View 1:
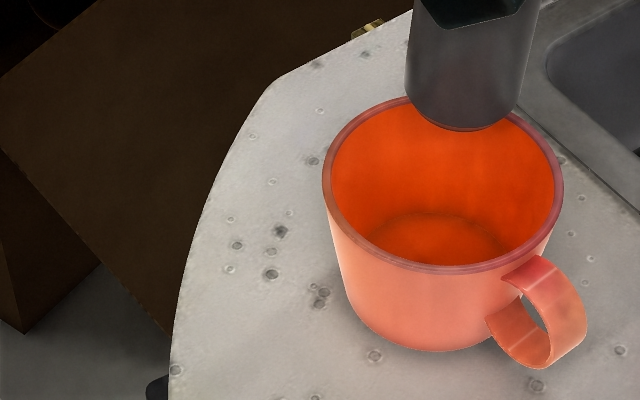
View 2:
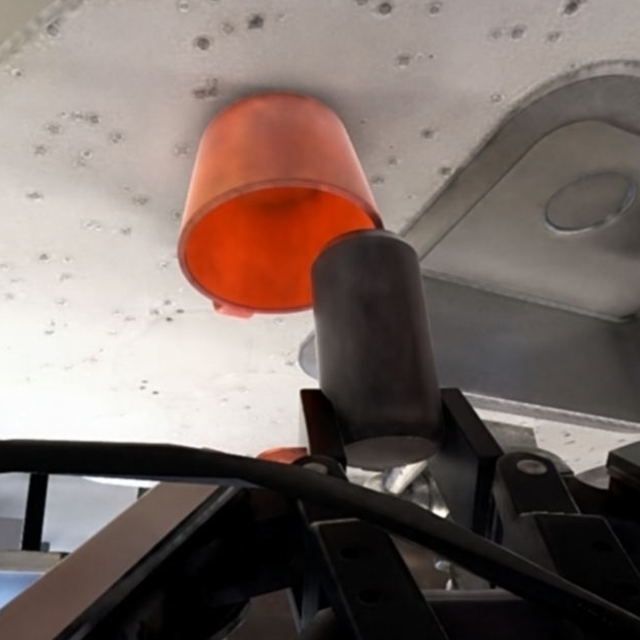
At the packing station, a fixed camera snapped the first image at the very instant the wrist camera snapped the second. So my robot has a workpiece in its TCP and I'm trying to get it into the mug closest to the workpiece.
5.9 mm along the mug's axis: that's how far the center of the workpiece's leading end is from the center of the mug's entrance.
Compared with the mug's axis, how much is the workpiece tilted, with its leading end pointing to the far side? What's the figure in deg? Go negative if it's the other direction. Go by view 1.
+2

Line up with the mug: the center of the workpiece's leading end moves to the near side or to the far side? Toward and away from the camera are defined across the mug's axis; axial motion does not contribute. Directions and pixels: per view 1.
Near side

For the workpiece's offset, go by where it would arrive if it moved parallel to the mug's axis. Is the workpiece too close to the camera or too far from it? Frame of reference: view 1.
Too far

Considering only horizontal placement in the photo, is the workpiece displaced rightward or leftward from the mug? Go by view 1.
It's displaced rightward.

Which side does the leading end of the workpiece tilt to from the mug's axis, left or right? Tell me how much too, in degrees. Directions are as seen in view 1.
Left, 3°

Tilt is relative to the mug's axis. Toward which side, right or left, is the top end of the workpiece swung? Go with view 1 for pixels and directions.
right
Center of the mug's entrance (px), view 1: (442, 177)
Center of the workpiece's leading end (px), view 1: (459, 95)
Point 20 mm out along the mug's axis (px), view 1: (448, 118)
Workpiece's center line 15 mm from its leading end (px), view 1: (467, 52)
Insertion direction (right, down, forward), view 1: [0.00, 0.66, 0.76]
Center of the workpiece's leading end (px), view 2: (362, 255)
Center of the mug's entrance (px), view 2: (281, 256)
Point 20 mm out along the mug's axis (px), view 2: (286, 317)
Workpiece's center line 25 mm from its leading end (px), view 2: (372, 339)
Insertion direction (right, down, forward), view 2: [-0.04, -0.88, 0.48]
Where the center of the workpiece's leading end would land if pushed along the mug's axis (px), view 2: (360, 238)
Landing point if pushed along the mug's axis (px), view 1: (457, 112)
